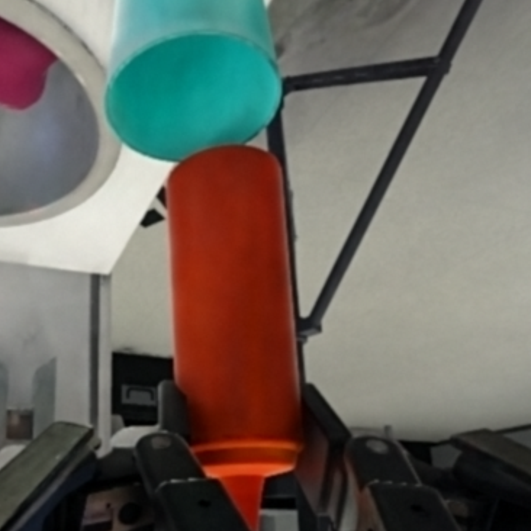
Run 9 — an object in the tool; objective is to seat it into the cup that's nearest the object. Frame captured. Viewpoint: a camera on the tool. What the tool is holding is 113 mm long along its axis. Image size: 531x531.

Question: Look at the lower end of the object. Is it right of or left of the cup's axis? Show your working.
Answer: Leading end at (222, 179), cup at (190, 106)
Gap along the axis ≈ 6.2 mm
Pushed straight in, it lands at (221, 162)
Its miss has a component of 28.3 px right
Scale that way ≈ 3.43 px/mm
Offset = 28.3 / 3.43 = 8.3 mm
Answer: Right
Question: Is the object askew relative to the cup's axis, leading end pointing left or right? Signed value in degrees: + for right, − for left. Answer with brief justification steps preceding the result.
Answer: Leading end at (222, 179)
50 mm back along its center line: (231, 328)
If it were straight, that would be at (229, 328)
The difference has a component of 1.9 px right
At about 3.47 px/mm, that's 1.9 / 3.47 = 0.5 mm
Its rear end leans asin(0.5 / 50) = 1° that way, so its leading end points left
Answer: -1
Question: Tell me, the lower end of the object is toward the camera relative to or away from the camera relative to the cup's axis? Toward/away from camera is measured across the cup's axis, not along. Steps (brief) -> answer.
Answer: Leading end at (222, 179), cup at (190, 106)
Gap along the axis ≈ 6.2 mm
Pushed straight in, it lands at (221, 162)
Its miss has a component of 58.5 px away from the camera
Scale that way ≈ 2.28 px/mm
Offset = 58.5 / 2.28 = 25.7 mm
Answer: Away
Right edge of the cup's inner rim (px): (277, 94)
